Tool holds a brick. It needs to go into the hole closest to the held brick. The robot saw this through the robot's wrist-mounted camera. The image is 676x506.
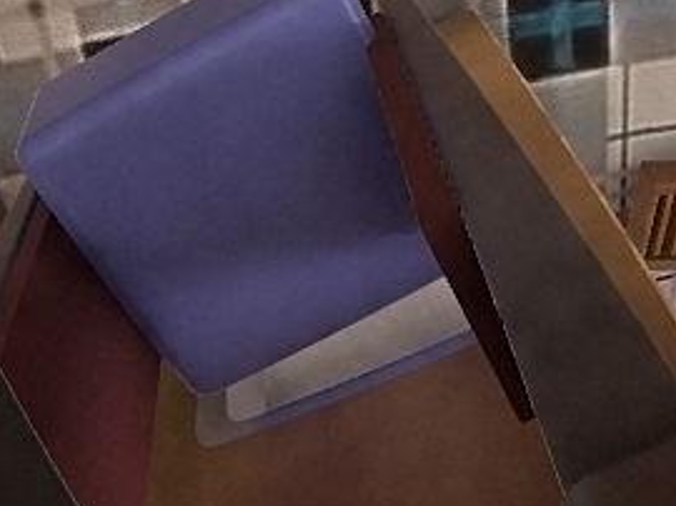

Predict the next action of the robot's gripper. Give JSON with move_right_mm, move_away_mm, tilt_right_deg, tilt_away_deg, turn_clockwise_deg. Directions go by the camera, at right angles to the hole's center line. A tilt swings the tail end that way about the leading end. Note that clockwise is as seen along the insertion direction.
{"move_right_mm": 5.2, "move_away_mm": -0.4, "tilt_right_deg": -1, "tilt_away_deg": -2, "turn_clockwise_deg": 7}

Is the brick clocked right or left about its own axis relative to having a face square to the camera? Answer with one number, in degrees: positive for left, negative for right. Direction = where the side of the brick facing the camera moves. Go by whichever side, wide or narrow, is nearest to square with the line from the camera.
7

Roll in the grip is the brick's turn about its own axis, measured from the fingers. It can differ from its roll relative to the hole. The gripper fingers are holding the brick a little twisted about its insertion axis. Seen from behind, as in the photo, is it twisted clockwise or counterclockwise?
Counterclockwise
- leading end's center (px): [325, 294]
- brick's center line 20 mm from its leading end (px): [251, 174]
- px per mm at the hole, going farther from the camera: 4.7
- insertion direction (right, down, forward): [0.44, 0.76, 0.48]
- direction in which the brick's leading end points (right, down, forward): [0.44, 0.78, 0.45]
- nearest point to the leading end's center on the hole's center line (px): [361, 274]
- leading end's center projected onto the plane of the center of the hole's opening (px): [340, 317]
